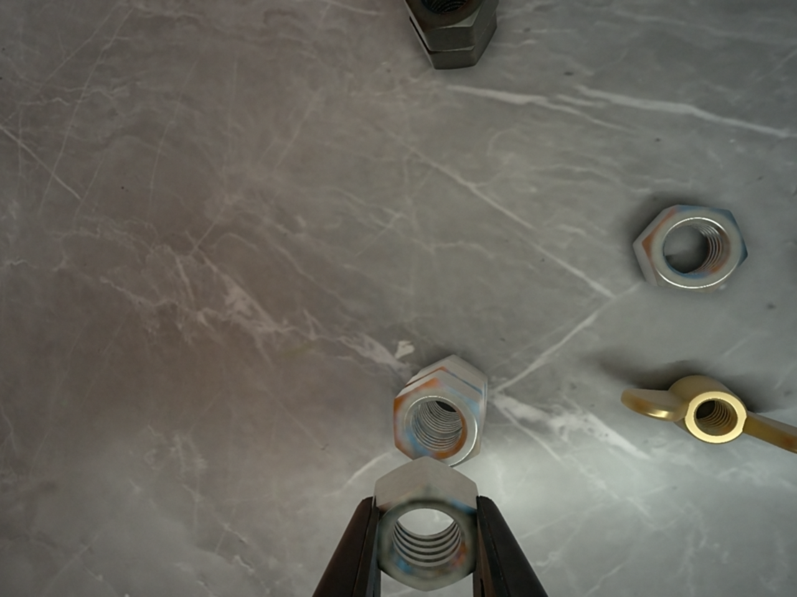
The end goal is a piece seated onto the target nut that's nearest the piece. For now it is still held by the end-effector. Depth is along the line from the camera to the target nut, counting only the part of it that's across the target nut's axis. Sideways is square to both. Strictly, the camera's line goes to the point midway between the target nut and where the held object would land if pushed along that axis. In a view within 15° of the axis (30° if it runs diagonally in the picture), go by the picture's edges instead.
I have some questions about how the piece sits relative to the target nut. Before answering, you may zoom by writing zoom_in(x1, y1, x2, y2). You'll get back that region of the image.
zoom_in(230, 307, 520, 597)
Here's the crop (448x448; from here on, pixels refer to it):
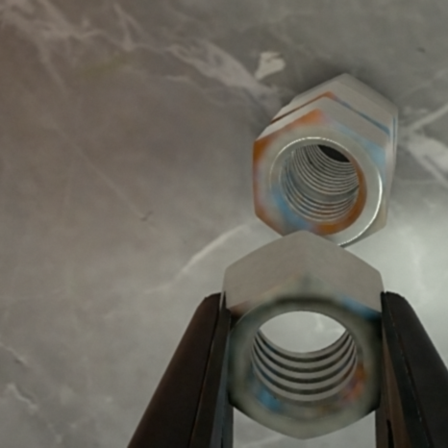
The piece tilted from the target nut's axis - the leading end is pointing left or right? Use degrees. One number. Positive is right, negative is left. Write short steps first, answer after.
Leading end at (301, 304)
10 mm back along its center line: (303, 352)
If it were straight, that would be at (287, 343)
The difference has a component of 17.8 px right
At about 7.53 px/mm, that's 17.8 / 7.53 = 2.4 mm
Its back end leans asin(2.4 / 10) = 14° that way, so its leading end points left
Answer: -14
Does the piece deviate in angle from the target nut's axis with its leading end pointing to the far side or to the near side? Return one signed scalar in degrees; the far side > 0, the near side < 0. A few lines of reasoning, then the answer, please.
Leading end at (301, 304)
10 mm back along its center line: (303, 352)
If it were straight, that would be at (287, 343)
The difference has a component of 1.8 px to the far side
At about 6.58 px/mm, that's 1.8 / 6.58 = 0.3 mm
Its back end leans asin(0.3 / 10) = 2° that way, so its leading end points to the near side
Answer: -2
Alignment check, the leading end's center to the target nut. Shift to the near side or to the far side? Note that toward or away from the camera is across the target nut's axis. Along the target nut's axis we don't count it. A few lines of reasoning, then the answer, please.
Leading end at (301, 304), target nut at (315, 187)
Gap along the axis ≈ 15.3 mm
Pushed straight on, it lands at (319, 256)
Its miss has a component of 61.1 px to the far side
Scale that way ≈ 5.37 px/mm
Offset = 61.1 / 5.37 = 11.4 mm
Answer: Near side
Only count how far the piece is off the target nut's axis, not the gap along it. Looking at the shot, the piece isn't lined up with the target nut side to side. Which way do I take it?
Left
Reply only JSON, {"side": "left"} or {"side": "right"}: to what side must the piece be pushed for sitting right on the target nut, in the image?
{"side": "left"}
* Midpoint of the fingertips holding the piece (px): (302, 323)
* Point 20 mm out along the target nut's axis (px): (291, 238)
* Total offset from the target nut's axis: 12.4 mm
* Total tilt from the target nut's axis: 14 degrees
